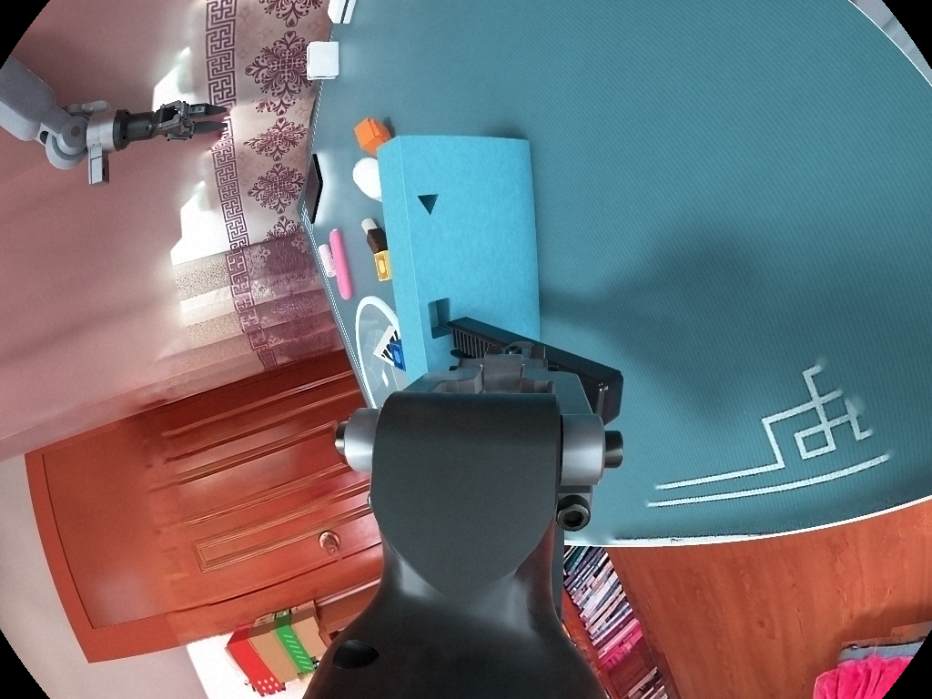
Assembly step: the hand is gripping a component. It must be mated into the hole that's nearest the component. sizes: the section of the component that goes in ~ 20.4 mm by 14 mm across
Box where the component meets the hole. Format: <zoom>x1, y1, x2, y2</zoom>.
<zoom>370, 260, 510, 400</zoom>
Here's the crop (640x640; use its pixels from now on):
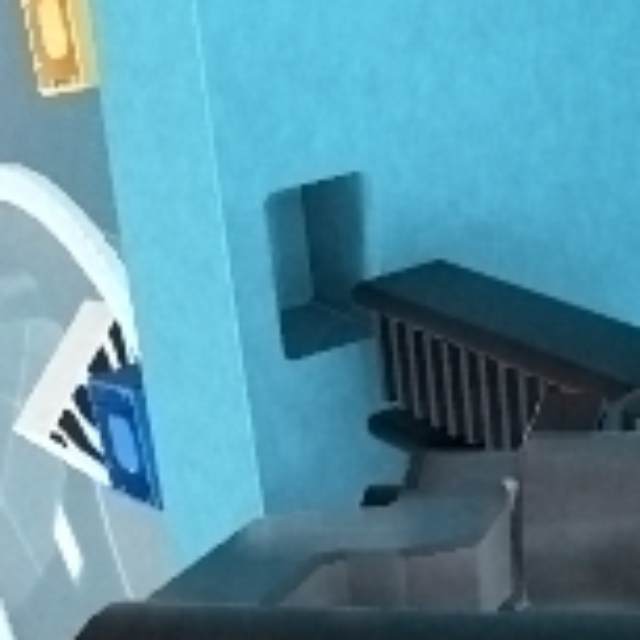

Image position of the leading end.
(402, 345)

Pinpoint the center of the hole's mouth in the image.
(327, 265)

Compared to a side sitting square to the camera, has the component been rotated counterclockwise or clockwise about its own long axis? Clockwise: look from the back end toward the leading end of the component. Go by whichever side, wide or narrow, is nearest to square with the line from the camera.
counterclockwise

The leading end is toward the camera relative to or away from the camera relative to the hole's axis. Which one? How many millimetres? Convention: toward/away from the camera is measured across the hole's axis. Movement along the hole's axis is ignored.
away, 14 mm

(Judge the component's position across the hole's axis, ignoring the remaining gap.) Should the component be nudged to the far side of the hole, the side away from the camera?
No

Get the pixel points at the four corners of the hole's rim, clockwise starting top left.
(263, 194), (370, 167), (387, 332), (284, 363)

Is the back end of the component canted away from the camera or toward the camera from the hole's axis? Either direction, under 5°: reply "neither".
neither

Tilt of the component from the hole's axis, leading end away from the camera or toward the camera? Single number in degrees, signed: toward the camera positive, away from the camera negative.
+1

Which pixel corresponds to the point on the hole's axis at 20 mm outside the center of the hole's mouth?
(417, 300)

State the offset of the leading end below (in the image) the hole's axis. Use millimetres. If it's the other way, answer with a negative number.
+6

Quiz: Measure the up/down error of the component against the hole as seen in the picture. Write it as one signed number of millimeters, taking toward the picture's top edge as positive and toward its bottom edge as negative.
-6 mm

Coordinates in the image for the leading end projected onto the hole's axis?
(334, 268)

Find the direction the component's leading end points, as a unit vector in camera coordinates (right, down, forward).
[-0.57, -0.26, 0.78]

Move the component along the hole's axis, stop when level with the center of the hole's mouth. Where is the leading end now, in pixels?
(395, 342)
